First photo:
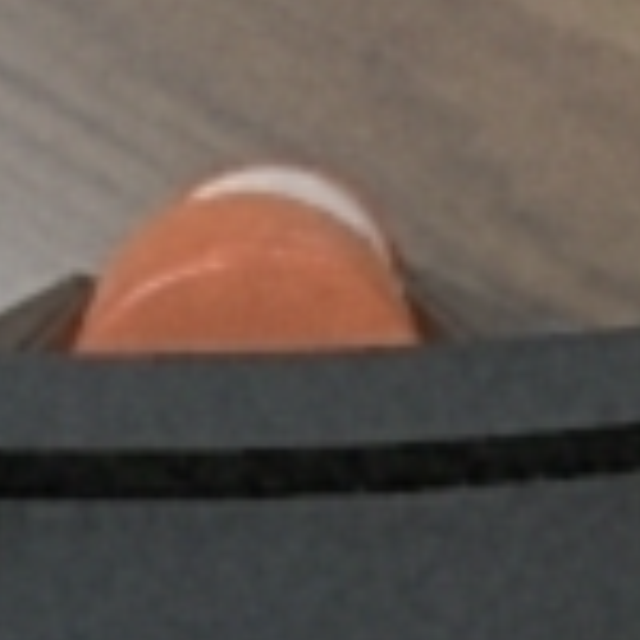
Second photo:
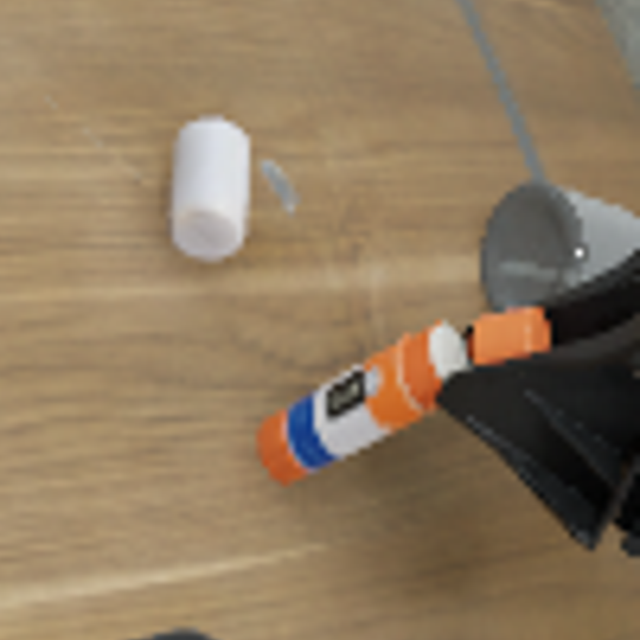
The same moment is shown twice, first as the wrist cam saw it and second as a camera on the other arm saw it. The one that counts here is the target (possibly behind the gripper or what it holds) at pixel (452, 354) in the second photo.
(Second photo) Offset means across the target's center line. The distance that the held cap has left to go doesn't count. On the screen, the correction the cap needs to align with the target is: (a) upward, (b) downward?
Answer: (a) upward

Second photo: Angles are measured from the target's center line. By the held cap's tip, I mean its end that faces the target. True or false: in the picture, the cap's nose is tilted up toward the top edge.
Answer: True

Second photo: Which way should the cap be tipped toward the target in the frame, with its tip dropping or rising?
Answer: dropping

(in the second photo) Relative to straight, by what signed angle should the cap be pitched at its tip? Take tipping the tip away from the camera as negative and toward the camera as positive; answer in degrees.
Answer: -9°

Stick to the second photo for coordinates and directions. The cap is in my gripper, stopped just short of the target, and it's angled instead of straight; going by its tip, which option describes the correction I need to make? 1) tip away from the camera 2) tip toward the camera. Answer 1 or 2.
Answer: 1

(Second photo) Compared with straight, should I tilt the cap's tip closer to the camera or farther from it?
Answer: Farther from the camera.
